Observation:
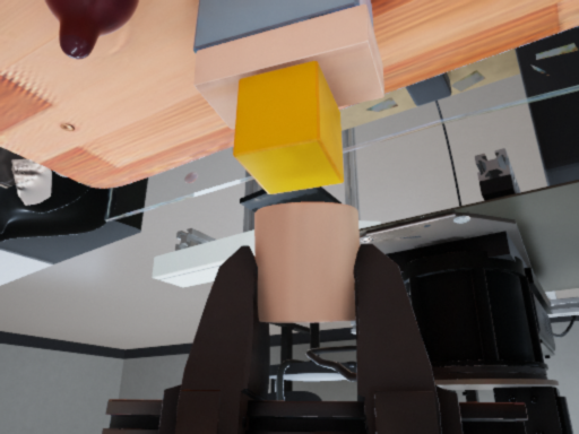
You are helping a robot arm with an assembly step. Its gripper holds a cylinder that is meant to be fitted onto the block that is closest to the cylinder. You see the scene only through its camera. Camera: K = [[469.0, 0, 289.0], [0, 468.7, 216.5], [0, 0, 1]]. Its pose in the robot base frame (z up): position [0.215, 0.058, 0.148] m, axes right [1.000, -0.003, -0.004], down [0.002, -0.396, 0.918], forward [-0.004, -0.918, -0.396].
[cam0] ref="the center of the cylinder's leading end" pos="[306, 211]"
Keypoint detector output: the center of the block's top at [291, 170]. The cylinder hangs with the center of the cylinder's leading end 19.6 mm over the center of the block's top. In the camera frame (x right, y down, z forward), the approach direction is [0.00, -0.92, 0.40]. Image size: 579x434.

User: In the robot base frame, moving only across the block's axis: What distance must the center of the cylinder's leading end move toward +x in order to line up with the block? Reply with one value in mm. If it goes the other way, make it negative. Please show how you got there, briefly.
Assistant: Move to the right ≈ -4.4 mm, along [1.00, 0.02, 0.00]
Move away from the viewer ≈ 11.4 mm, along [0.02, -1.00, 0.00]
x: -4.4 × 1.0 + 11.4 × 0.02 = -4.2 mm
=> -4.2
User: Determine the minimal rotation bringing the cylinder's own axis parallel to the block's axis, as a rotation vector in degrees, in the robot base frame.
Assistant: [-13, -1, 0]
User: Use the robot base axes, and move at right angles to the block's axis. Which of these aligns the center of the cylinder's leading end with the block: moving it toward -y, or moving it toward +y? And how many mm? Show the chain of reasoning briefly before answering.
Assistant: Move to the right ≈ -4.4 mm, along [1.00, 0.02, 0.00]
Move away from the viewer ≈ 11.4 mm, along [0.02, -1.00, 0.00]
y: -4.4 × 0.02 + 11.4 × -1.0 = -11.5 mm
=> 11.5 mm -y
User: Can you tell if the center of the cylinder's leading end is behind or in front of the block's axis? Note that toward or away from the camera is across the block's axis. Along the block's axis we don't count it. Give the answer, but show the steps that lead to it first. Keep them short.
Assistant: Leading end at [306, 211], block at [291, 170]
Gap along the axis ≈ 19.6 mm
Pushed straight on, it lands at [305, 152]
Its miss has a component of 18.4 px toward the viewer
Scale that way ≈ 1.61 px/mm
Offset = 18.4 / 1.61 = 11.4 mm
=> In front
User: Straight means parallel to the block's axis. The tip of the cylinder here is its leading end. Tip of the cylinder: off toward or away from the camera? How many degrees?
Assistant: Toward, 13°
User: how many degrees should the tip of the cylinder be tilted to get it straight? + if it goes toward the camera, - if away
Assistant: -13°
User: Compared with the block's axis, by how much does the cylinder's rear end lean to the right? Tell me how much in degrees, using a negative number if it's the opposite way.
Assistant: 1
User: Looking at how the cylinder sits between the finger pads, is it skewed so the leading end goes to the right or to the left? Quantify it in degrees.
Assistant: 0°
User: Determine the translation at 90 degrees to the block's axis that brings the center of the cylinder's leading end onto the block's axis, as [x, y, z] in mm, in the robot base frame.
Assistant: [-4.3, -11.5, 0.0]
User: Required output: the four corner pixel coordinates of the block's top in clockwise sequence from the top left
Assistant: [231, 156], [320, 139], [344, 183], [268, 195]
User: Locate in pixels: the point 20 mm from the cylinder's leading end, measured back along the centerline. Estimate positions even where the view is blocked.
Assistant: [307, 282]
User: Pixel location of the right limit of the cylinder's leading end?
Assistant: [357, 210]
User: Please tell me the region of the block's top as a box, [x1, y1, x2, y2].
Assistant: [231, 139, 344, 195]
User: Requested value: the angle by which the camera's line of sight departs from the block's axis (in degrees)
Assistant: 61
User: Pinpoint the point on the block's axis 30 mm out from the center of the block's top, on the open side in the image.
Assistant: [291, 259]
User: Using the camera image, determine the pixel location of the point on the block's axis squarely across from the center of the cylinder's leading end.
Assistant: [291, 226]
